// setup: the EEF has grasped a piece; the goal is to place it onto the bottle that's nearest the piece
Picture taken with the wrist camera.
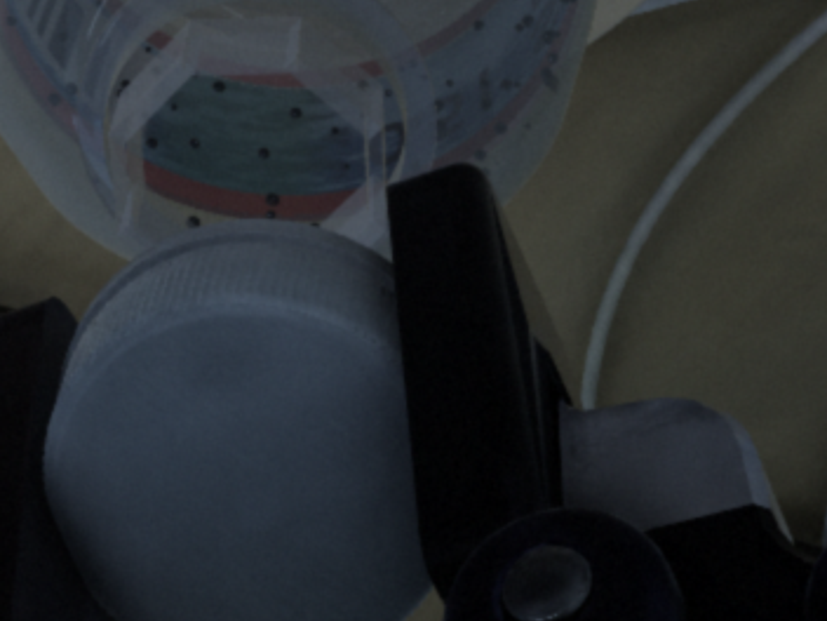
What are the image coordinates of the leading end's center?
[266, 409]

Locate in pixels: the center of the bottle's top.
[247, 183]

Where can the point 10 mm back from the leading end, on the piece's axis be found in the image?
[251, 478]

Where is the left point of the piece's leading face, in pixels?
[63, 379]

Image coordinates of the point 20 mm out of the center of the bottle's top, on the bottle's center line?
[230, 309]

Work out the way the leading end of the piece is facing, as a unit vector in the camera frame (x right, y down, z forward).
[0.13, -0.28, 0.95]

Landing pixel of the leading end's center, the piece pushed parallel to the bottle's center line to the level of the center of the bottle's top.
[283, 236]

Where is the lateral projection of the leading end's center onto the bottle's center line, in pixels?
[224, 350]

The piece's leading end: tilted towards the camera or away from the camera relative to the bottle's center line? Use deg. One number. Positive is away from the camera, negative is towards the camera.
6

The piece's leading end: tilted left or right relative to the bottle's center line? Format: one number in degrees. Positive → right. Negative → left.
3

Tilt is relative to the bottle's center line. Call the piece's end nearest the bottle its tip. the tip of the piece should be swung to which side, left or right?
left

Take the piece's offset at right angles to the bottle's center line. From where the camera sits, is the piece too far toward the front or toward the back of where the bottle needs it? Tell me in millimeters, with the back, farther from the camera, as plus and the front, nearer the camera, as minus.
+4 mm

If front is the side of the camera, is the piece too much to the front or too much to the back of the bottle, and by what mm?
Too much to the back, 4 mm.

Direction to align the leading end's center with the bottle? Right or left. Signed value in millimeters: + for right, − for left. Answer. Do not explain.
-3

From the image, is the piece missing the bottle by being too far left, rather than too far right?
No
